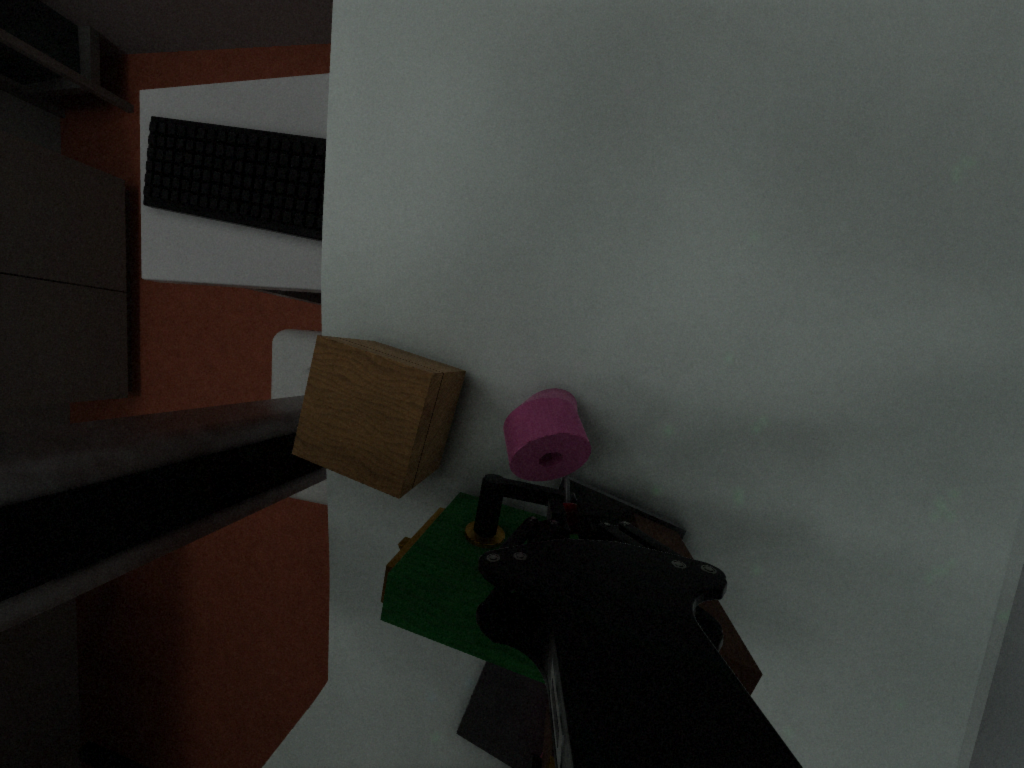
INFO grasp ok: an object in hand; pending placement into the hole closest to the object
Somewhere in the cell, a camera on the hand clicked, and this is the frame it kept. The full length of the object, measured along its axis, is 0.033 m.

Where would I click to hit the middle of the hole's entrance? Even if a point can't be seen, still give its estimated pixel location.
(550, 459)
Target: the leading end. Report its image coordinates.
(566, 475)
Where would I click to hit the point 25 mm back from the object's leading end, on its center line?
(568, 518)
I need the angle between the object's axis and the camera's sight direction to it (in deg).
76°
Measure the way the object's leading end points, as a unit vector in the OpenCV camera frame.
[0.05, -0.86, 0.50]
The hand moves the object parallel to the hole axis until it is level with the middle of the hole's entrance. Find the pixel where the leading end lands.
(560, 457)
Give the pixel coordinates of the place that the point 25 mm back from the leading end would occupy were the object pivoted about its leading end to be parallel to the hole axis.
(578, 514)
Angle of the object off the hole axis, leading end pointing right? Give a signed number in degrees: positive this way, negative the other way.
15
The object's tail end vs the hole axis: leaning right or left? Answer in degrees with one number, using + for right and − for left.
-15
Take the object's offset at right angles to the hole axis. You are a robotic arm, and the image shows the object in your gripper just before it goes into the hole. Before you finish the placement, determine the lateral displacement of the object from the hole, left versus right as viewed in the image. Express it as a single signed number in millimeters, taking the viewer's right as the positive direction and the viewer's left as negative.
+7 mm
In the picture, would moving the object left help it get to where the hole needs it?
Yes
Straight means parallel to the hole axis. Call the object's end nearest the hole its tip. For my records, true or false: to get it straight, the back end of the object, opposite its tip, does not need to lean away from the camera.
True
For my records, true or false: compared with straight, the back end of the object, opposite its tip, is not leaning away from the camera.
False
